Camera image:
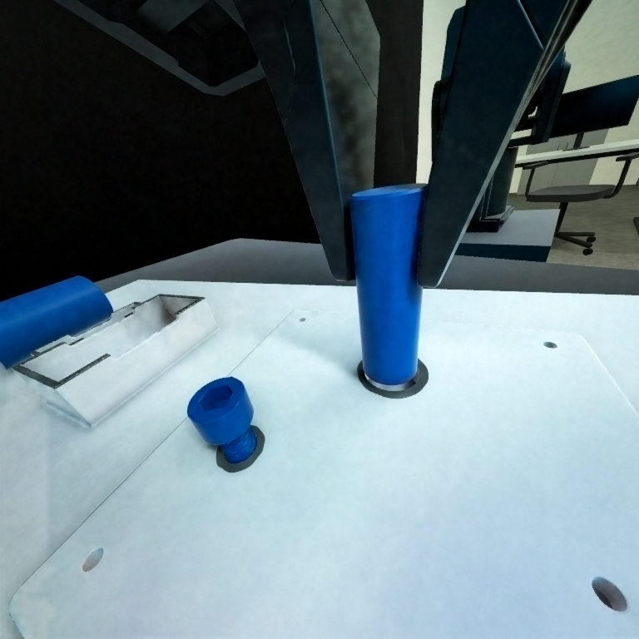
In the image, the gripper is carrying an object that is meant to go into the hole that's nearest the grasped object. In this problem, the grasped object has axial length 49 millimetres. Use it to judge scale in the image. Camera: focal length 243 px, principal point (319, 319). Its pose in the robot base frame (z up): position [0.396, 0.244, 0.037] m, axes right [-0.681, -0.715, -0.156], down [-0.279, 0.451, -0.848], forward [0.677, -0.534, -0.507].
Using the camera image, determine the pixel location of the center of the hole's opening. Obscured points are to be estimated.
(391, 370)

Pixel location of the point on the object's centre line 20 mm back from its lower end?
(388, 311)

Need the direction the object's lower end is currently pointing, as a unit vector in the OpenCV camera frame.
[0.15, 0.84, 0.51]

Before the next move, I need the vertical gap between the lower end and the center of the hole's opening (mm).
3

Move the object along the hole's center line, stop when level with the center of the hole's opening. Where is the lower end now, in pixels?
(389, 374)

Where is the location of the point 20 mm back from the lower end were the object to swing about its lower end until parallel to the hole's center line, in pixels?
(388, 311)

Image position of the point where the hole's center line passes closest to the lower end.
(391, 363)

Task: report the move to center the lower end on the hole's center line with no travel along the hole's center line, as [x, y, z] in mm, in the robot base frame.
[0.4, -1.7, 0.0]

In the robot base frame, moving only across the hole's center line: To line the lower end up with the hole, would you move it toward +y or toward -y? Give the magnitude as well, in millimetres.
2 mm -y

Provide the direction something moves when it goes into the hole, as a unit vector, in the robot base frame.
[0.00, 0.00, -1.00]

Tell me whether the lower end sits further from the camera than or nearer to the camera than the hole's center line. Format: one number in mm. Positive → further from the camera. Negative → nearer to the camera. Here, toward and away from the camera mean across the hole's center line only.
-2

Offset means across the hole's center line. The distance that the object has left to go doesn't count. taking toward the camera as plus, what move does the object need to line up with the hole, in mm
-2 mm

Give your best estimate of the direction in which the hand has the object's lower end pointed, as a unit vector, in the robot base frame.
[0.01, 0.00, -1.00]

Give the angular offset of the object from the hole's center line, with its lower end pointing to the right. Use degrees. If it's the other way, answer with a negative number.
0

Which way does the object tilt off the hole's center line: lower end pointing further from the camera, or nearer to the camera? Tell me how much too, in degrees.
0°
